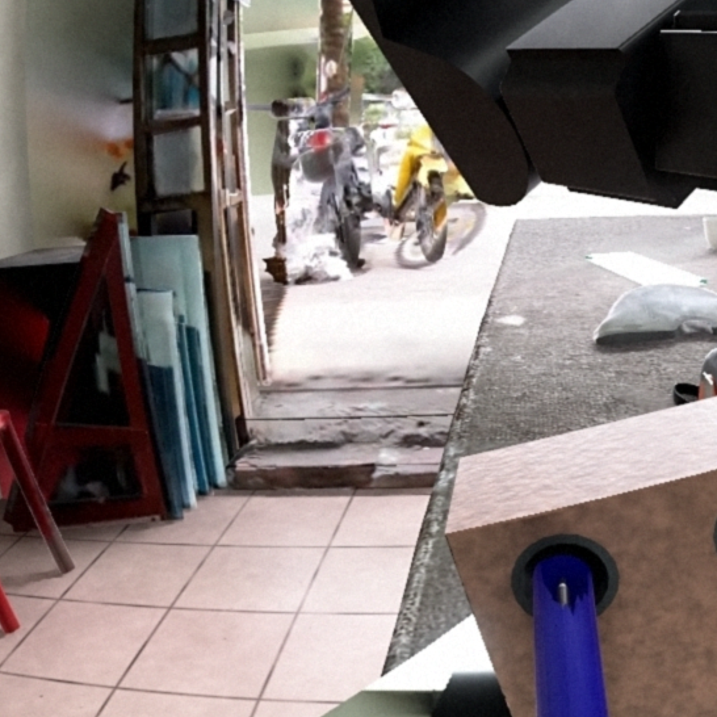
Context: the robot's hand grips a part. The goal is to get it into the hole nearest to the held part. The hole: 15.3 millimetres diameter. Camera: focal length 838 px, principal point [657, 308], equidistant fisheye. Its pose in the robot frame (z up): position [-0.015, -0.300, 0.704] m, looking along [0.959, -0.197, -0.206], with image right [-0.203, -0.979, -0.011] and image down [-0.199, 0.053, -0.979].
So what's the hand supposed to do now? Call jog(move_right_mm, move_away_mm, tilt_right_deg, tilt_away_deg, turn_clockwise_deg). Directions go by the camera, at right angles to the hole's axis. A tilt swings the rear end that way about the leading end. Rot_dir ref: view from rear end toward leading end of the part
jog(0.5, 2.3, 1, -8, 0)
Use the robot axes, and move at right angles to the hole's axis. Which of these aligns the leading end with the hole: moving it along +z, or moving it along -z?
-z
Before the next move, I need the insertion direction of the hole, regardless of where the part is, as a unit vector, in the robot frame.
[1.00, -0.06, 0.00]
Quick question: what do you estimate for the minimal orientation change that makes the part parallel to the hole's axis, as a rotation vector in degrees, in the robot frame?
[0, 8, 1]
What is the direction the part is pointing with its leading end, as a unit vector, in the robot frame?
[0.99, -0.07, 0.15]
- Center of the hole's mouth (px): [565, 581]
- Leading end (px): [562, 576]
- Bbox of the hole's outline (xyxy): [521, 543, 608, 617]
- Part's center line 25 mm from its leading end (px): [569, 677]
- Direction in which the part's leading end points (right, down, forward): [-0.14, -0.34, 0.93]
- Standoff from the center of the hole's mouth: 2.2 mm
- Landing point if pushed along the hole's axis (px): [561, 570]
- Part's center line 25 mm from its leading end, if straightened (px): [569, 659]
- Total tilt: 8 degrees
